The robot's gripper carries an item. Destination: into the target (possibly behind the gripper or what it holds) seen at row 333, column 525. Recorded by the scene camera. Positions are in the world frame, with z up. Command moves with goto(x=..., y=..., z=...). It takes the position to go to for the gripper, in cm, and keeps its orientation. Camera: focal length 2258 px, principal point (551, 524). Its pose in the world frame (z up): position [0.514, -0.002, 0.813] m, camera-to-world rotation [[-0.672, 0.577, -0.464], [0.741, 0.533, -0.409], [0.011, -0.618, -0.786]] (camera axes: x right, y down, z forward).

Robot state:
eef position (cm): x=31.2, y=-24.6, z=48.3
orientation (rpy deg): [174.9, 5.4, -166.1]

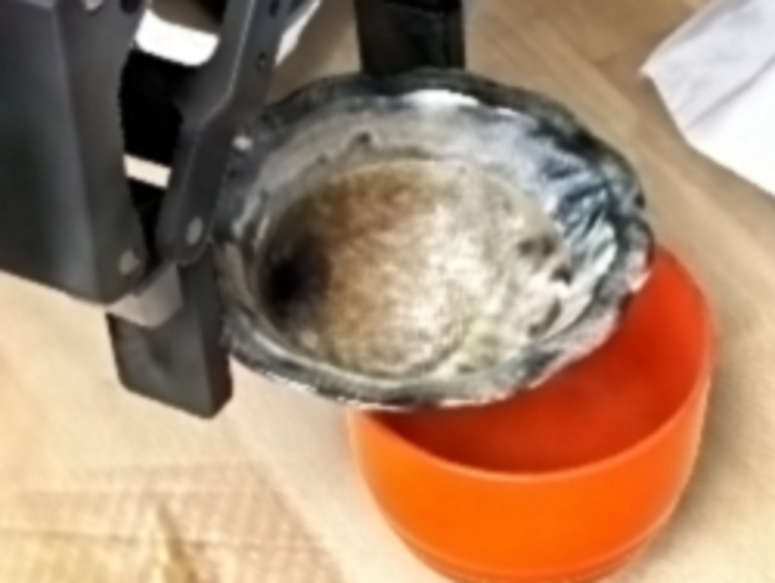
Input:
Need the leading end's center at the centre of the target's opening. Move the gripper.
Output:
goto(x=29.8, y=-23.0, z=48.2)
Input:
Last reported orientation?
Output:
[174.9, 5.4, -166.1]
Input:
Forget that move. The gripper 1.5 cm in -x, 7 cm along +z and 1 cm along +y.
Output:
goto(x=29.7, y=-23.6, z=55.3)
